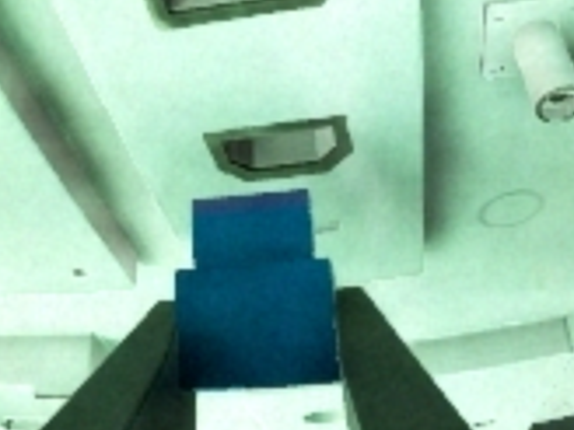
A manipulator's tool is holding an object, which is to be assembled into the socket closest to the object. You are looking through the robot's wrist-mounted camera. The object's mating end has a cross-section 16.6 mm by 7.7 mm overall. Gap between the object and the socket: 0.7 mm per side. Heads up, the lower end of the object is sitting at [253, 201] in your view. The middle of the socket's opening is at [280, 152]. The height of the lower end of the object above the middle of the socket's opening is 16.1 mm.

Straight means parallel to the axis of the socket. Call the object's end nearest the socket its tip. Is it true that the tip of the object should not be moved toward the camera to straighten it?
Yes
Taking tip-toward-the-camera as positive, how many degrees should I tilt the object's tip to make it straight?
-15.8 degrees
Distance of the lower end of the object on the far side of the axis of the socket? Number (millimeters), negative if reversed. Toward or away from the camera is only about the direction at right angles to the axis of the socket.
-9.7
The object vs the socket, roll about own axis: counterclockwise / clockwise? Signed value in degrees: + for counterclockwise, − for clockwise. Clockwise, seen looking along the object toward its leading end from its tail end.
1.1
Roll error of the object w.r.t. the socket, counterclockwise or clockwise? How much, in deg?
1.1° counterclockwise
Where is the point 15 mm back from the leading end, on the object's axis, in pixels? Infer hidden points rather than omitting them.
[259, 304]
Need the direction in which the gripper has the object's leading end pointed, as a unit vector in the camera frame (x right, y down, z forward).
[-0.07, -0.87, 0.48]
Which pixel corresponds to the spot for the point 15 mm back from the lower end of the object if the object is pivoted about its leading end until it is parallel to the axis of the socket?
[255, 295]
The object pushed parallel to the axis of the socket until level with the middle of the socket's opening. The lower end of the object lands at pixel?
[252, 116]
